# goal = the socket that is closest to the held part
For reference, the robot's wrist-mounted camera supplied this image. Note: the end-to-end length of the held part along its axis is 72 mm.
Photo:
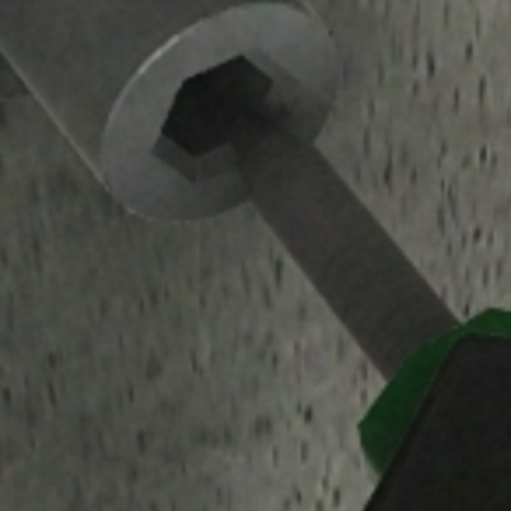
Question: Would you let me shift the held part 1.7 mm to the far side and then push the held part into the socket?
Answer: No. That move goes the wrong way. Shift the held part 1.7 mm to the near side. Then guide it straight in.
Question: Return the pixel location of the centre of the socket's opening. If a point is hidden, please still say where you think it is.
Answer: (227, 117)
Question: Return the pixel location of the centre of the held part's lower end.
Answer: (244, 124)
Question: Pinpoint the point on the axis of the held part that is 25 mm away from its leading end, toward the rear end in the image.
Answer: (404, 328)
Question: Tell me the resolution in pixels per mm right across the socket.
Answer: 12.5
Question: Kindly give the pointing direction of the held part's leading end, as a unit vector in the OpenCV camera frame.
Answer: [-0.59, -0.59, 0.55]
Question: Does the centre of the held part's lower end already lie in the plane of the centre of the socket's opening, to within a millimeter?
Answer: yes
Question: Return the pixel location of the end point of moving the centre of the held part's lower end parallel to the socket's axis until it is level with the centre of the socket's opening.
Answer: (241, 122)
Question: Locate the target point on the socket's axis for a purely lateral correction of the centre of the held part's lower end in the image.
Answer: (229, 120)
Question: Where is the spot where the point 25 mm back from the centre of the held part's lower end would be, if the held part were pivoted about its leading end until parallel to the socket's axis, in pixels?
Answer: (413, 320)
